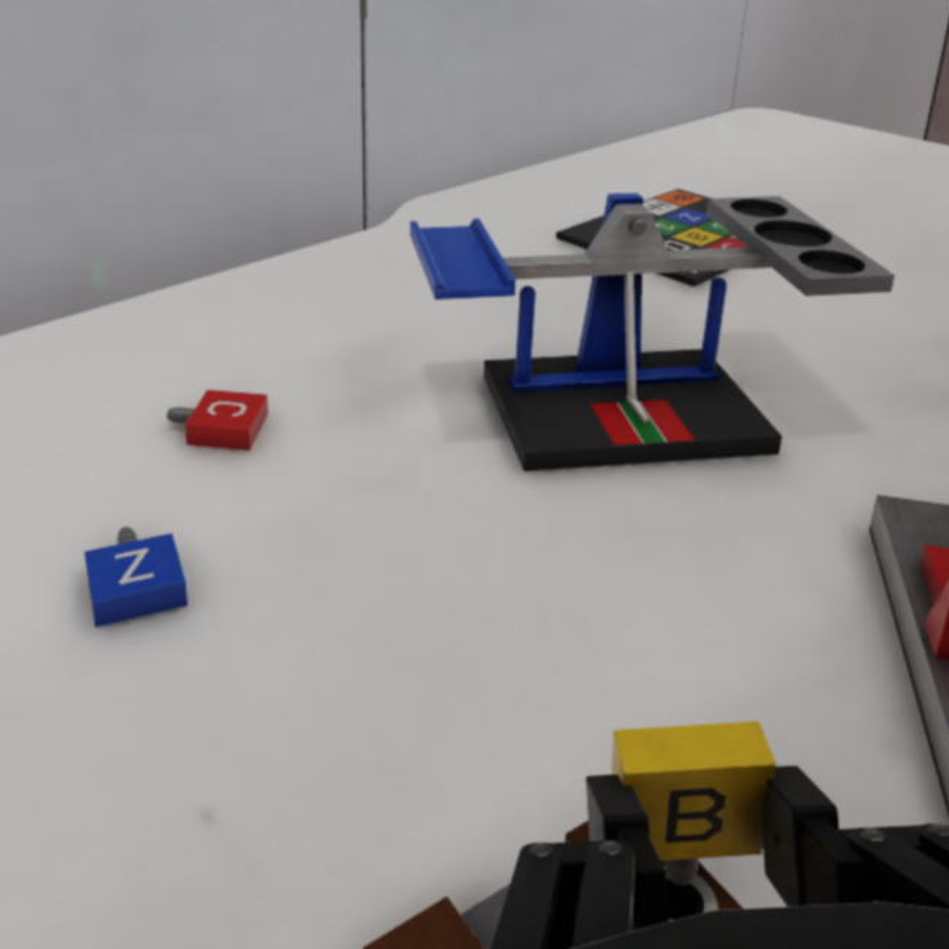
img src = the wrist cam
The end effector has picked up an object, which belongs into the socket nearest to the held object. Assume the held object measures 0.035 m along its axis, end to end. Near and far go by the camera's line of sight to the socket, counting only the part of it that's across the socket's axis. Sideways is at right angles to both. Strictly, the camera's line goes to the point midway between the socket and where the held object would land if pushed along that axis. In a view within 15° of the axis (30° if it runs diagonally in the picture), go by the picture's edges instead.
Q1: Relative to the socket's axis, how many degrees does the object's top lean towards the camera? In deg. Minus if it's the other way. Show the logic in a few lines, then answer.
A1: If it were straight, the object would be seen about 39° from end-on
It's seen about 35° from end-on
Its top leans 39 - 35 = 4° towards the camera, so its bottom points away from the camera
Answer: 4
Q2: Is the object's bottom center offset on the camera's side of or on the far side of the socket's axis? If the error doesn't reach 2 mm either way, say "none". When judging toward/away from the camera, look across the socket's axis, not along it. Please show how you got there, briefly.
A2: Bottom at (680, 874), socket at (679, 900)
Gap along the axis ≈ 2.1 mm
Pushed straight in, it lands at (678, 882)
Its miss has a component of 16.6 px away from the camera
Scale that way ≈ 4.7 px/mm
Offset = 16.6 / 4.7 = 3.5 mm
Answer: far side
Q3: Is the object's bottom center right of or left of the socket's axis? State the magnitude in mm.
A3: left, 0.7 mm
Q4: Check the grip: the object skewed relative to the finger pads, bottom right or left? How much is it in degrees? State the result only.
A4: right, 1°
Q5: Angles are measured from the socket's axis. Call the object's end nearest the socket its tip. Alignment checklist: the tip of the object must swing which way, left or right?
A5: left
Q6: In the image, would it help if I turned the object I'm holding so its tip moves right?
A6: No
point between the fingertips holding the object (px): (693, 823)
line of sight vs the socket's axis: 38°
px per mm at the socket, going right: 5.8
